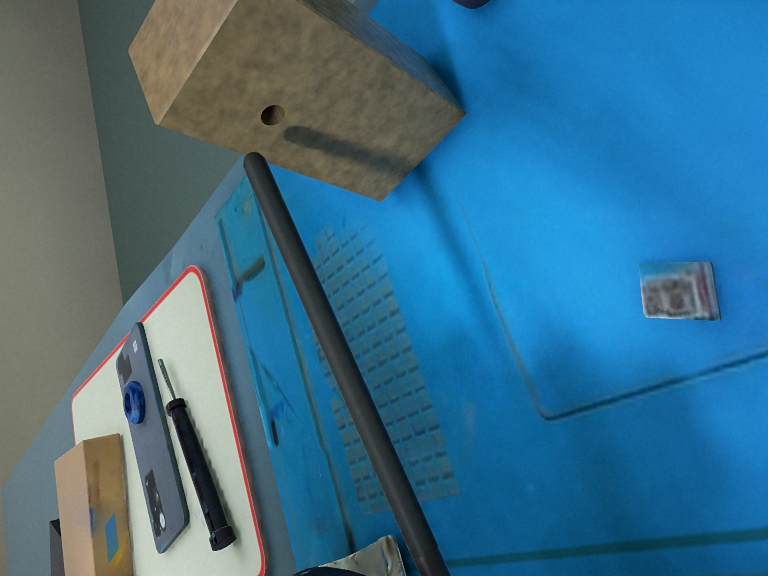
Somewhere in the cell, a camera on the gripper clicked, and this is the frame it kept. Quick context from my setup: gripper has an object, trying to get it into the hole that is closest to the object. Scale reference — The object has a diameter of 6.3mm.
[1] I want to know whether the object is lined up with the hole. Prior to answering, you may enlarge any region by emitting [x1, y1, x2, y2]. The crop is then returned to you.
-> [130, 50, 340, 260]
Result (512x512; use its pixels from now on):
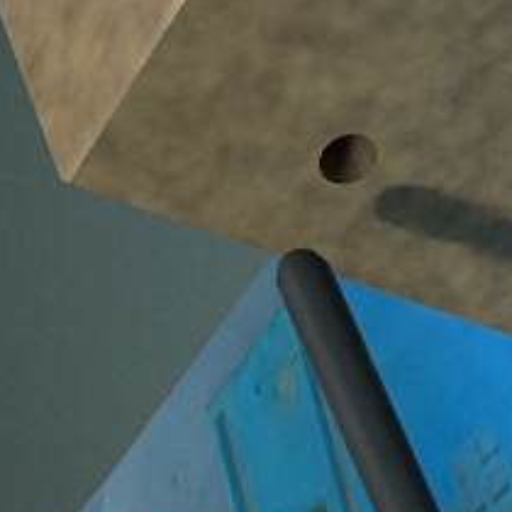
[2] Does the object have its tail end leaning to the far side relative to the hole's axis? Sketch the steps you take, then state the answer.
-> Leading end at [294, 254]
20 mm back along its center line: [361, 407]
If it were straight, that would be at [356, 386]
The difference has a component of 24.7 px to the far side
At about 5.97 px/mm, that's 24.7 / 5.97 = 4.1 mm
Its tail end leans asin(4.1 / 20) = 12° that way, so its leading end points to the near side
Answer: Yes
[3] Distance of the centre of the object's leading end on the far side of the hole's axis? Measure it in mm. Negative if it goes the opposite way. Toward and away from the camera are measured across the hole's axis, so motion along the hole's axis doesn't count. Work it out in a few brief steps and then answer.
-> Leading end at [294, 254], hole at [348, 159]
Gap along the axis ≈ 13.4 mm
Pushed straight in, it lands at [256, 174]
Its miss has a component of 25.0 px to the near side
Scale that way ≈ 6.74 px/mm
Offset = 25.0 / 6.74 = 3.7 mm
Answer: -3.7
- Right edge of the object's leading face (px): [315, 245]
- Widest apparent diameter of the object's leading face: 48 px
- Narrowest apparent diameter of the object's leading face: 26 px
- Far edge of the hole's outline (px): [357, 180]
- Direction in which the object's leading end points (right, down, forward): [-0.42, -0.88, 0.24]
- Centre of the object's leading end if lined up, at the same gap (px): [388, 237]
